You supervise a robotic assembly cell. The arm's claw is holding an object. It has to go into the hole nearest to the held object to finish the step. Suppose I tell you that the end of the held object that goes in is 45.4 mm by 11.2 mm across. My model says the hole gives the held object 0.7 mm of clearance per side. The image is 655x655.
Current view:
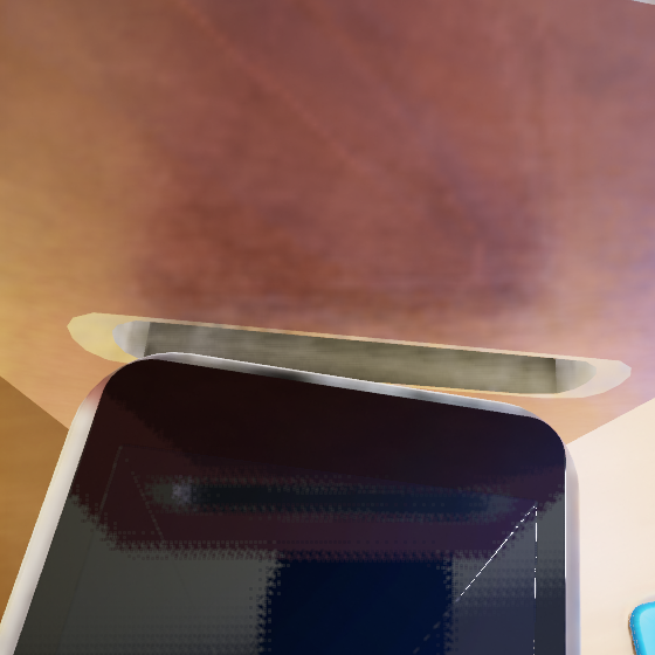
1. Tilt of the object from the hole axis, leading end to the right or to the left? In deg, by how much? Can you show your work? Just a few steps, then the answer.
Leading end at x=350, y=385
20 mm back along its center line: x=315, y=607
If it were straight, that would be at x=334, y=609
The difference has a component of 18.5 px to the left
At about 11.99 px/mm, that's 18.5 / 11.99 = 1.5 mm
Its rear end leans asin(1.5 / 20) = 4° that way, so its leading end points to the right
Final answer: 4° right

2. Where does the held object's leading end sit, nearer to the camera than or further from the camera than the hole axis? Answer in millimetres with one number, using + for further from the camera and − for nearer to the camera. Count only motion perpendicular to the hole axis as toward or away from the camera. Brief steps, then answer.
Leading end at x=350, y=385, hole at x=367, y=363
Gap along the axis ≈ 2.5 mm
Pushed straight in, it lands at x=352, y=360
Its miss has a component of 1.8 px nearer to the camera
Scale that way ≈ 3.19 px/mm
Offset = 1.8 / 3.19 = 0.6 mm
Final answer: -0.6

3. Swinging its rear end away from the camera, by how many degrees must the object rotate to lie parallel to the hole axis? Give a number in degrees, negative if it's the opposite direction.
5

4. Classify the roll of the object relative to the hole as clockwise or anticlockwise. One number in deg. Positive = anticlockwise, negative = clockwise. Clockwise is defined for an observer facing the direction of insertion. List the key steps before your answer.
Across its leading end, its midline runs from x=143, y=353 to x=540, y=414
Matched to the hole, that would run from x=142, y=352 to x=539, y=414
So it's rolled about 1° anticlockwise
Final answer: 1

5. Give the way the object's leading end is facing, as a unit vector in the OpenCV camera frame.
[0.08, -0.88, 0.47]

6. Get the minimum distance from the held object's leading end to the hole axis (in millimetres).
1.6
